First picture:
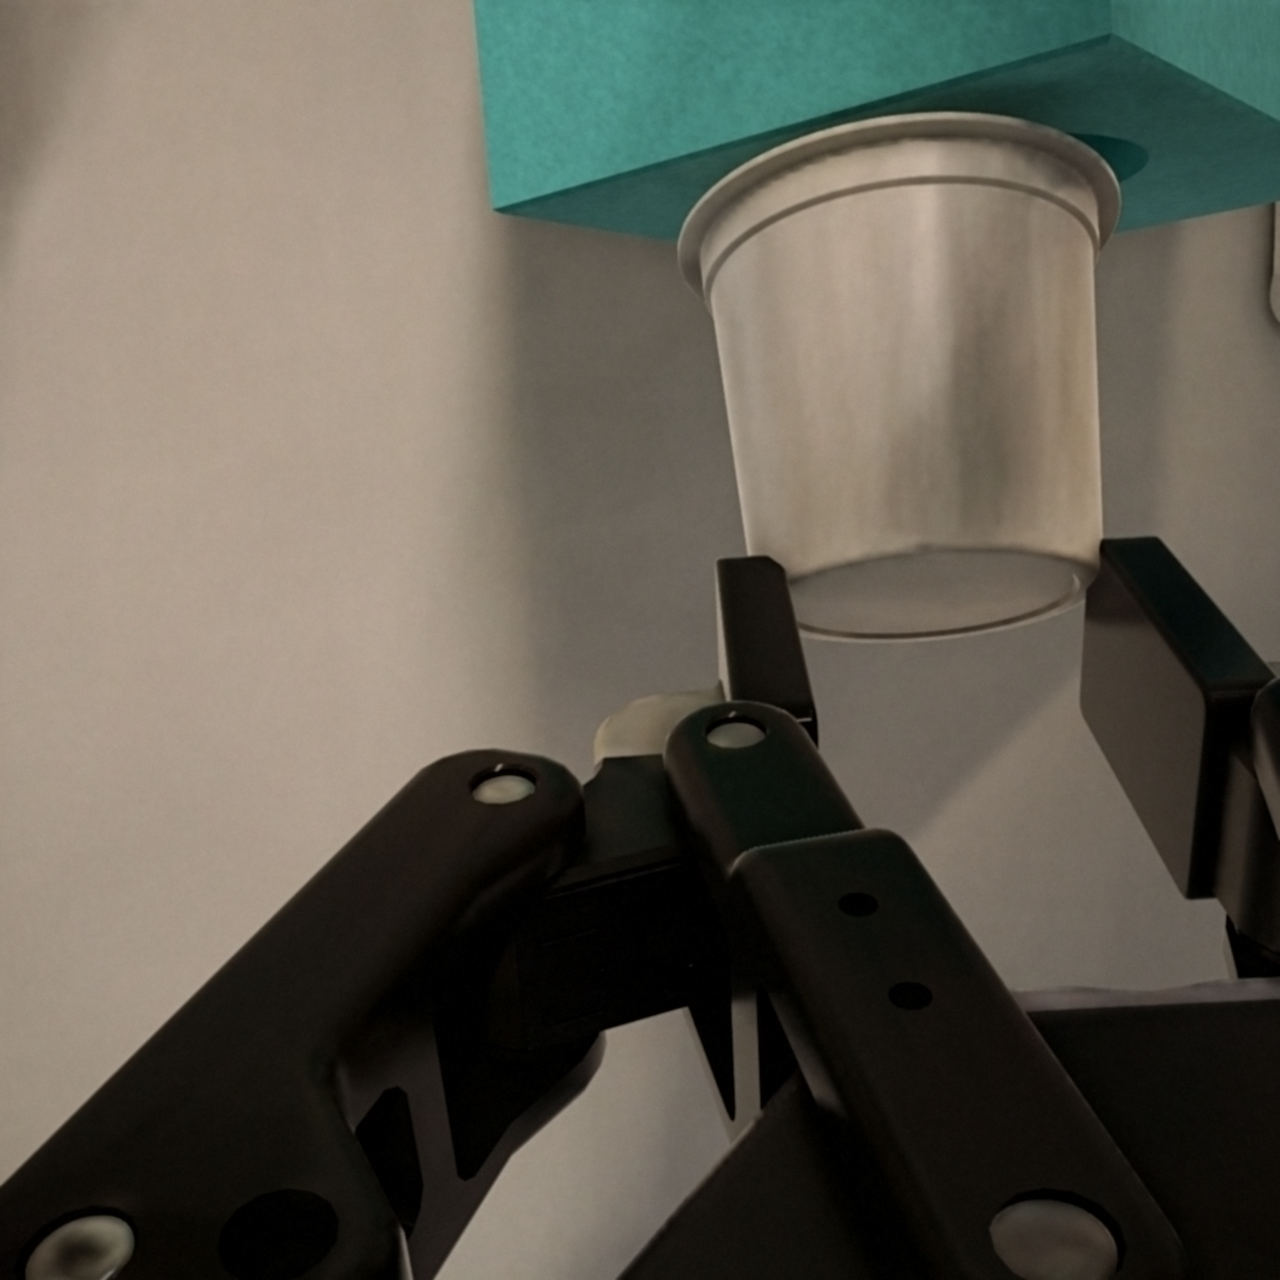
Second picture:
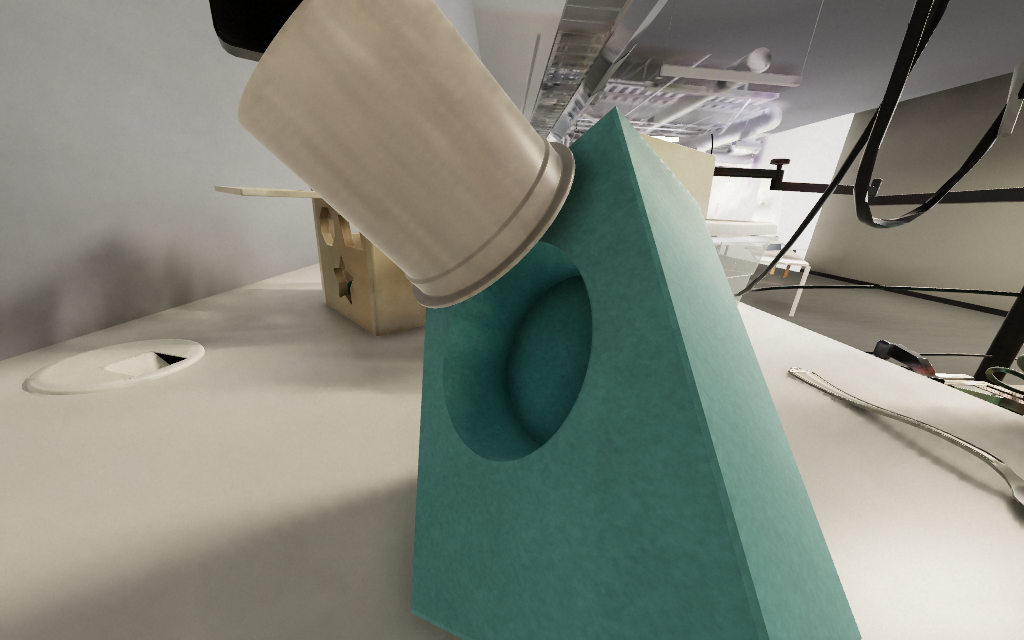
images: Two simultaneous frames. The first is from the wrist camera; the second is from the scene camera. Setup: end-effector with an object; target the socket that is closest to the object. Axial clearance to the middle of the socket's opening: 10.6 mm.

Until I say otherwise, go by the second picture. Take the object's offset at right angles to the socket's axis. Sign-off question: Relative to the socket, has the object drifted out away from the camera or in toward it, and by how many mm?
Out away from the camera, 10 mm
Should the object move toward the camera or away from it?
toward
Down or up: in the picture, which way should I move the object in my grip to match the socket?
down
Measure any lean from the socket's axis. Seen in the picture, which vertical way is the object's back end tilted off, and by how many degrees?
Up, 18°
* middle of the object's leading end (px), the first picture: (894, 238)
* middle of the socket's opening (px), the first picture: (936, 189)
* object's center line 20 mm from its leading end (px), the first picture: (908, 397)
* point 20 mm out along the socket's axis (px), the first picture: (946, 341)
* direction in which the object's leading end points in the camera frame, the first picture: [-0.04, -0.97, 0.25]
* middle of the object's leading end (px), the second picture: (484, 222)
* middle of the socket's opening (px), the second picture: (500, 344)
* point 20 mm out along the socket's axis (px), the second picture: (428, 326)
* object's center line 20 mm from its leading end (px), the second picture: (421, 155)
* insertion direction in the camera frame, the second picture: [0.74, 0.24, 0.63]
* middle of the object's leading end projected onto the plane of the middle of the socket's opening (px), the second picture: (516, 239)
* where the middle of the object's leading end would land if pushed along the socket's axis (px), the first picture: (887, 145)
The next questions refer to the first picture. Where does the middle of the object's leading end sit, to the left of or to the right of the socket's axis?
left
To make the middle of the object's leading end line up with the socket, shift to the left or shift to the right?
right
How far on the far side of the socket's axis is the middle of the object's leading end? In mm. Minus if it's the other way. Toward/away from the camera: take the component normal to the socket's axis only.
-28
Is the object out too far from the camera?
No
